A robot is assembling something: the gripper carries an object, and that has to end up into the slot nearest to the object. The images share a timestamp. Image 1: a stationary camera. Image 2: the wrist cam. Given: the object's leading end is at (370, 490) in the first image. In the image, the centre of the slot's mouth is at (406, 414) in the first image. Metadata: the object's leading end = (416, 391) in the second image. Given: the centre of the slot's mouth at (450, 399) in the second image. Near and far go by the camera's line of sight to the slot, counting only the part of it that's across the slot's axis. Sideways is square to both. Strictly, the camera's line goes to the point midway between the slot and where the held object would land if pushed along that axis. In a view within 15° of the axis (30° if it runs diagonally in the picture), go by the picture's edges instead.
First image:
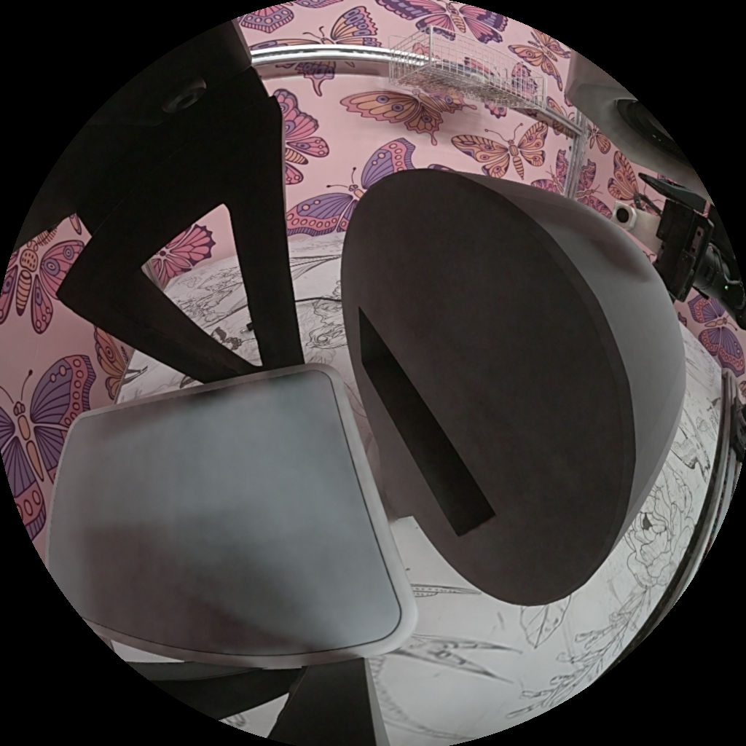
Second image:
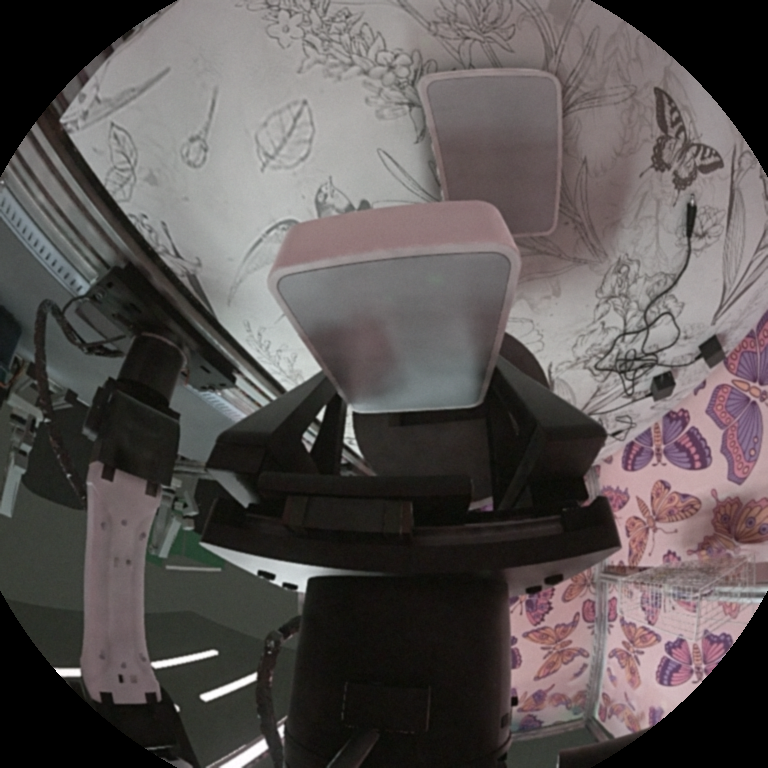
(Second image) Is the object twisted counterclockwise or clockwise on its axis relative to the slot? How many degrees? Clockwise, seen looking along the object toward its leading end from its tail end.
0°

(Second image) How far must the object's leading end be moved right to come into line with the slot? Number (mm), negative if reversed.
16.8

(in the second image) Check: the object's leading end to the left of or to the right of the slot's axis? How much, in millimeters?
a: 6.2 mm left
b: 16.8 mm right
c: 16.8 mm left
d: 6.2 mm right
c

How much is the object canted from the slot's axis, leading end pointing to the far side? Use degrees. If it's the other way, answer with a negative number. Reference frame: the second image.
4

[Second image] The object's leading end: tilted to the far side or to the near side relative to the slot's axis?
far side

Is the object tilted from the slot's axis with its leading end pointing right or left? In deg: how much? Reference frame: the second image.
left, 5°

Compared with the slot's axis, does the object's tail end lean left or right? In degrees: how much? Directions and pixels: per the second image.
right, 5°
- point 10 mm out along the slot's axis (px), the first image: (373, 427)
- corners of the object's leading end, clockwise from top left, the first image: (339, 364), (426, 623), (406, 608), (343, 412)
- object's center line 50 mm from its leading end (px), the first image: (175, 519)
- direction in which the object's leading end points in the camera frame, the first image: [0.96, -0.18, 0.22]
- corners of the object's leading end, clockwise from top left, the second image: (360, 376), (471, 369), (475, 407), (358, 413)
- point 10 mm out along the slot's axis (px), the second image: (448, 391)
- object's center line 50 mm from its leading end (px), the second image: (406, 336)
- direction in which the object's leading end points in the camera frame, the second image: [0.17, 0.44, 0.88]
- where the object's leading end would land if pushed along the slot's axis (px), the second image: (421, 405)
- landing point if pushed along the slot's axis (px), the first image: (437, 461)
